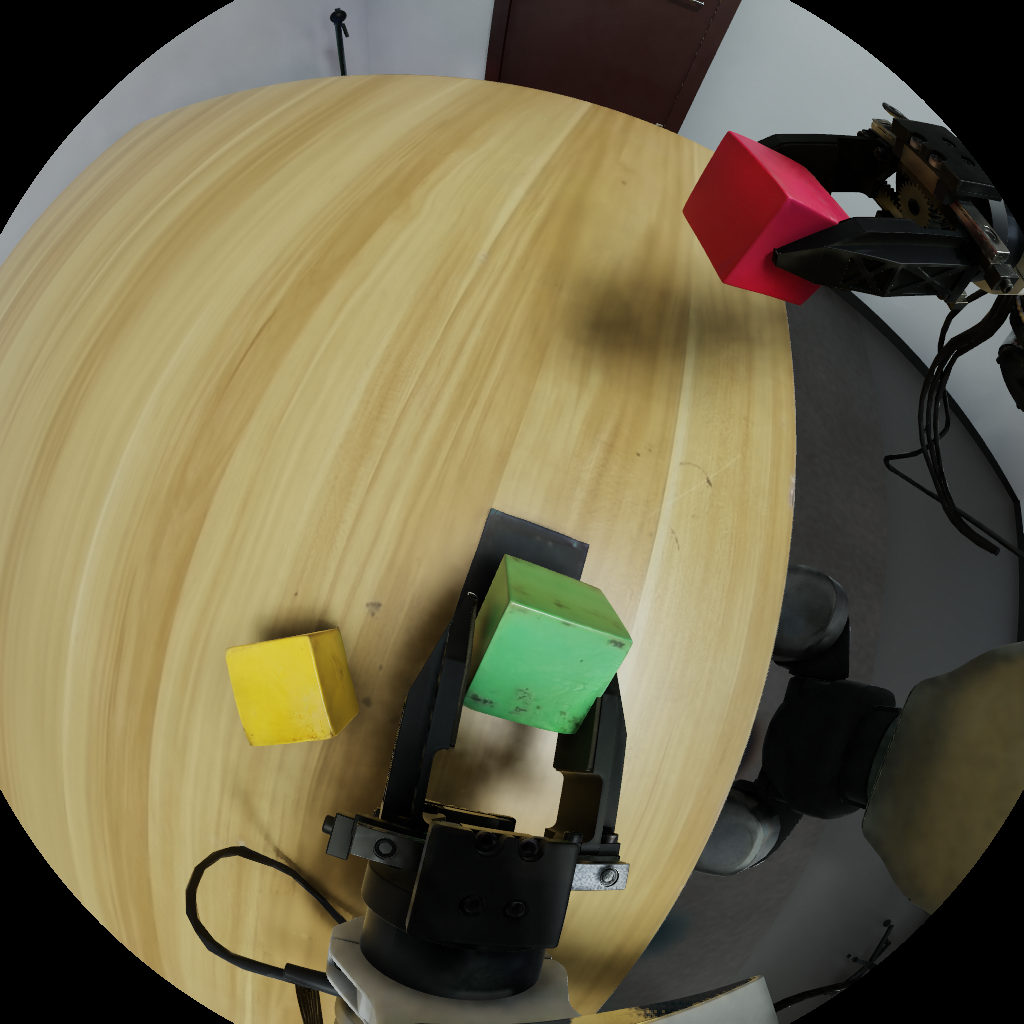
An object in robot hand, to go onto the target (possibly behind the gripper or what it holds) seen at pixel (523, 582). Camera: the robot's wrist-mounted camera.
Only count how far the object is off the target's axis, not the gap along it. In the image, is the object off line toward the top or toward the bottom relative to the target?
Toward the bottom
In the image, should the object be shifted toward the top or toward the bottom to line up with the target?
Toward the top
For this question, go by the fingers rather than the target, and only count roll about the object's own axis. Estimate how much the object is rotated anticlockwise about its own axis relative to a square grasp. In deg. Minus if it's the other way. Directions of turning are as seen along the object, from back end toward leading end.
-3
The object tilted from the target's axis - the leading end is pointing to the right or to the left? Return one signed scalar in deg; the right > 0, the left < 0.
3
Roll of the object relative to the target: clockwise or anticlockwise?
clockwise
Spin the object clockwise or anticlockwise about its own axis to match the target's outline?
anticlockwise
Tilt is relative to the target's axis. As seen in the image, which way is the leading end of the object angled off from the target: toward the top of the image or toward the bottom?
top
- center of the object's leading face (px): (532, 616)
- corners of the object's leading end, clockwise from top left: (504, 552), (601, 588), (556, 671), (465, 642)
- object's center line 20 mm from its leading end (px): (539, 644)
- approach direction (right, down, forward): [-0.12, 0.22, 0.97]
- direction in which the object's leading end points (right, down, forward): [-0.05, -0.22, 0.97]
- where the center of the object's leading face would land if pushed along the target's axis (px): (522, 614)
